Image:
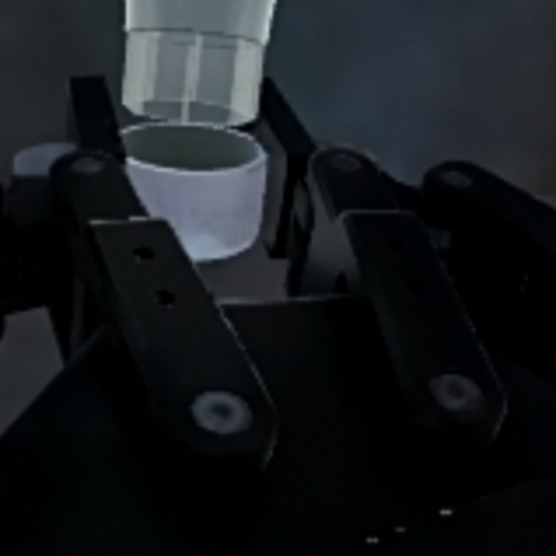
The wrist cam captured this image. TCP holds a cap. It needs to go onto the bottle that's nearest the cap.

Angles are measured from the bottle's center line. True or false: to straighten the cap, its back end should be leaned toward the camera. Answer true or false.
true
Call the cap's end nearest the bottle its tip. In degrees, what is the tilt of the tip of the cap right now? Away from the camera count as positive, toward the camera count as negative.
-5°
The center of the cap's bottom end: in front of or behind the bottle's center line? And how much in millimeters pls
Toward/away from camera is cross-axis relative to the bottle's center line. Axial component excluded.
Unclear from this view: somewhere between 11.0 mm in front and 4.0 mm behind. A closer look or another angle would help.
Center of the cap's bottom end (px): [187, 145]
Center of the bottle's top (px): [188, 110]
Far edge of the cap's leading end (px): [189, 122]
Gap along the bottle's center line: 6.5 mm
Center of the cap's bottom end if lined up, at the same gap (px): [184, 145]
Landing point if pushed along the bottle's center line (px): [191, 111]
